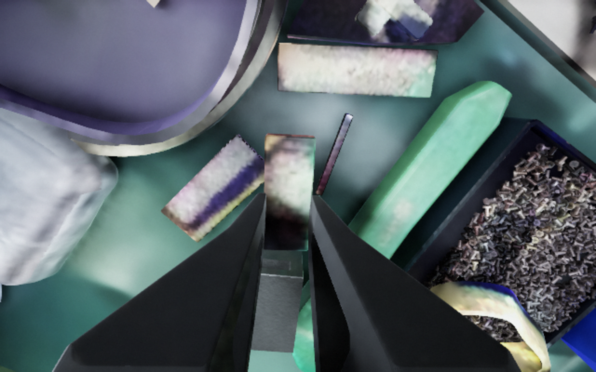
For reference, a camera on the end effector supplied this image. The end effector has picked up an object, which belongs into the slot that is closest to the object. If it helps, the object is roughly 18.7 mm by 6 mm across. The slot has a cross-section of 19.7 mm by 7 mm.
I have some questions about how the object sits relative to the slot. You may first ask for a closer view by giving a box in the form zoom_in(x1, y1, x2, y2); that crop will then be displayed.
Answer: zoom_in(150, 70, 390, 310)
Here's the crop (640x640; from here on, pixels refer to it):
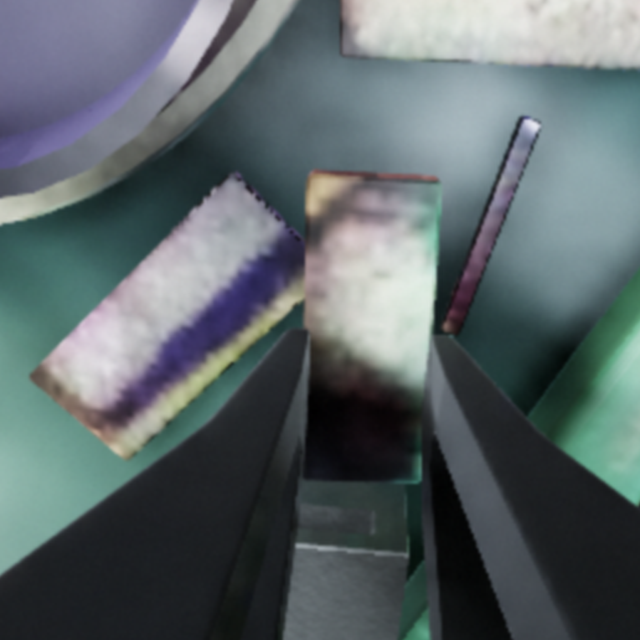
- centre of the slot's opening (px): [314, 517]
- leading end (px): [361, 473]
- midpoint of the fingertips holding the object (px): [367, 364]
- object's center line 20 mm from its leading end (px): [366, 355]
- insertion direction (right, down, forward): [-0.11, 0.95, 0.30]
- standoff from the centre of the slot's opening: 9.0 mm
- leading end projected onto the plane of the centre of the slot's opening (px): [356, 522]
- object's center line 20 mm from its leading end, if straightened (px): [374, 356]
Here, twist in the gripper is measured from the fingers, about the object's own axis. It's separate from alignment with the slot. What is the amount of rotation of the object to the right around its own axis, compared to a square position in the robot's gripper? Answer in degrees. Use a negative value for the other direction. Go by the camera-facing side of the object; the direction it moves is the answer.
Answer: -1
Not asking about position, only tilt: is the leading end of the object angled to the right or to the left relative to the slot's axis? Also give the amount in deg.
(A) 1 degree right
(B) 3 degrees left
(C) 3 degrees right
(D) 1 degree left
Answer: C
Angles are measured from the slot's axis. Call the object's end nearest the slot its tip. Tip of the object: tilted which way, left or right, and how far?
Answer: 3° to the right
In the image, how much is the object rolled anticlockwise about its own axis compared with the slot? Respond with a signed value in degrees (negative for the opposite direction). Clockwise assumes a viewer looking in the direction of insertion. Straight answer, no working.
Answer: 1
